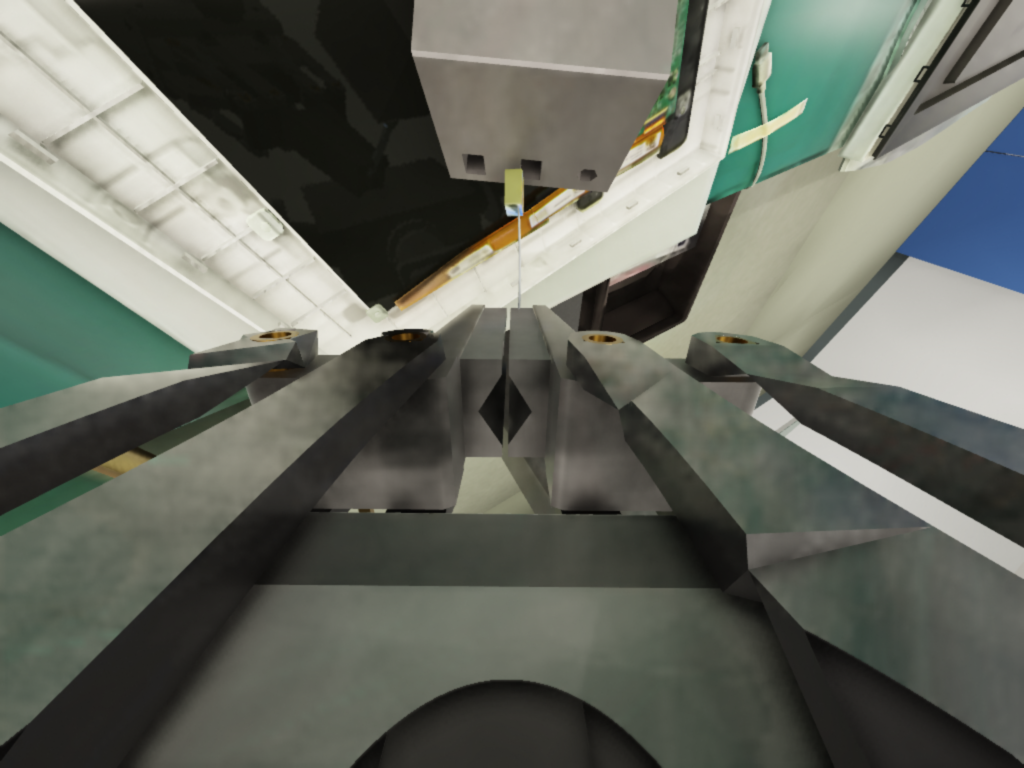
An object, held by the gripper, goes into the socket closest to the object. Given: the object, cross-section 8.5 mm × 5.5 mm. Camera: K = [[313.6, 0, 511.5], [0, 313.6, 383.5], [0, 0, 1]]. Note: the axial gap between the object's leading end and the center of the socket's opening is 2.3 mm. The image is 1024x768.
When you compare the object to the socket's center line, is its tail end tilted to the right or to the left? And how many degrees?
Right, 4°
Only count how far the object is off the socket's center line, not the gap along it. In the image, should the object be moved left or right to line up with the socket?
Right
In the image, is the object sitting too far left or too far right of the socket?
Left
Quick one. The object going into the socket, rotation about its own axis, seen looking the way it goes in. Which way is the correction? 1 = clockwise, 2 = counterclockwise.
1
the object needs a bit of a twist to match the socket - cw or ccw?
cw
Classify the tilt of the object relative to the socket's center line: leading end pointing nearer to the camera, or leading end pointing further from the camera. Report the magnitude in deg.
Nearer, 1°
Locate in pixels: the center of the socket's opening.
(530, 170)
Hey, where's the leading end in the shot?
(514, 175)
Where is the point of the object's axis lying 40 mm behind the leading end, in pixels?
(513, 297)
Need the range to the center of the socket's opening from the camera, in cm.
12.6 cm
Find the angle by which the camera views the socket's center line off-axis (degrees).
58°
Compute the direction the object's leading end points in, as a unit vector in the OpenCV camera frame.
[0.01, -1.00, -0.05]
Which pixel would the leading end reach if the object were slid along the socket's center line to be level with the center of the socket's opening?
(515, 168)
